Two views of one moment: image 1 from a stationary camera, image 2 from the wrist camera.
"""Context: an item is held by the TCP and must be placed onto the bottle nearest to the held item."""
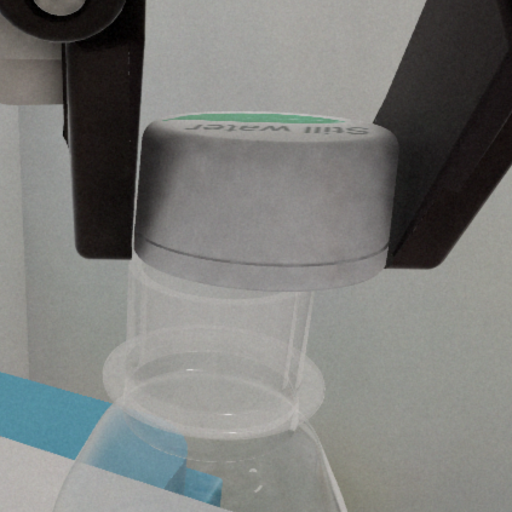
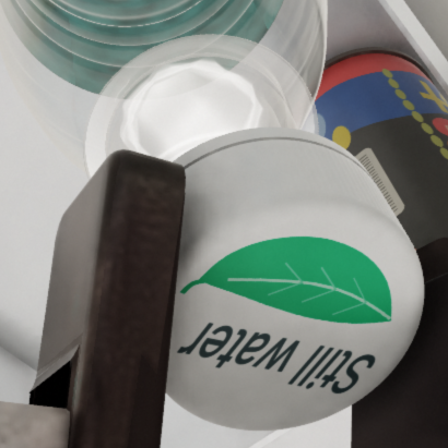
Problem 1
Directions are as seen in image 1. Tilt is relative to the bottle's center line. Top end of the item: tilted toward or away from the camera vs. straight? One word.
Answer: away
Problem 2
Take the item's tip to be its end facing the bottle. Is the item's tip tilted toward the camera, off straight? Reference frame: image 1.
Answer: Yes.
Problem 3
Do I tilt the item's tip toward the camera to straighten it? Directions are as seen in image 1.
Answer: No.
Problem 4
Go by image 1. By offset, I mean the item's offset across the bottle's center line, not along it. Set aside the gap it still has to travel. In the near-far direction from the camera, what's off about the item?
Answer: It's too near the camera.
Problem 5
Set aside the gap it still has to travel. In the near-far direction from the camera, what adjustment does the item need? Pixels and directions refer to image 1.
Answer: Move it farther from the camera.
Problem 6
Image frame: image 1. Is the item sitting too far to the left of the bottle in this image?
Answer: No
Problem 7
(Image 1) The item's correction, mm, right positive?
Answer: -4.5 mm
